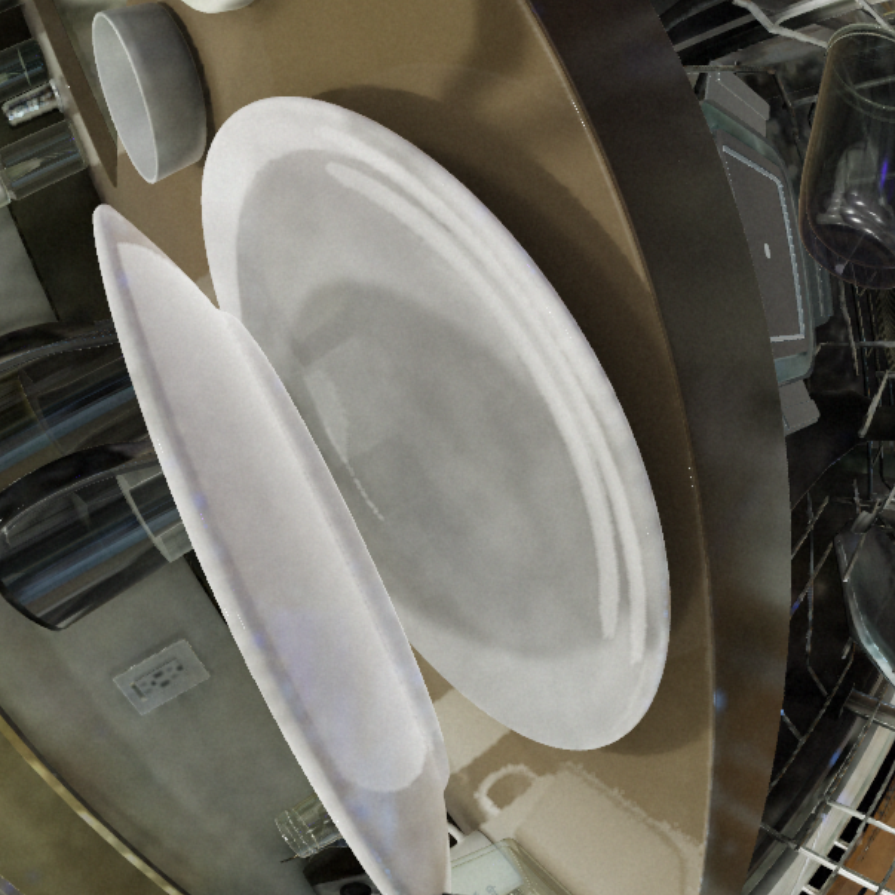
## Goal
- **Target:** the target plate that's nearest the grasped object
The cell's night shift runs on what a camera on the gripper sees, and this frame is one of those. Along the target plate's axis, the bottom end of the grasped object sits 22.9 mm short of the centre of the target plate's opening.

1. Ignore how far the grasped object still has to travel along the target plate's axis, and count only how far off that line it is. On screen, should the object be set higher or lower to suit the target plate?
higher

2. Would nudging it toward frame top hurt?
No

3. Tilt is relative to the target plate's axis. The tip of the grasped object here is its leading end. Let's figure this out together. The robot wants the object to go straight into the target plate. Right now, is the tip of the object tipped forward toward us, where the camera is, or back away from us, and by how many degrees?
Forward toward us, 5 degrees.

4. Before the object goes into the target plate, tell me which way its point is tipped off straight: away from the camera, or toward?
Toward
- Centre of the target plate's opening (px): [361, 464]
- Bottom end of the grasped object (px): [325, 553]
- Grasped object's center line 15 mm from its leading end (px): [274, 576]
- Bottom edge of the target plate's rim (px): [522, 731]
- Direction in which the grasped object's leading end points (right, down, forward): [0.90, -0.39, 0.18]
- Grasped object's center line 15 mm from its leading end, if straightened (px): [277, 582]
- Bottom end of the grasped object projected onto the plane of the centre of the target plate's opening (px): [393, 510]
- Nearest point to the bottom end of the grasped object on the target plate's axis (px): [293, 505]
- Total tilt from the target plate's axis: 8 deg
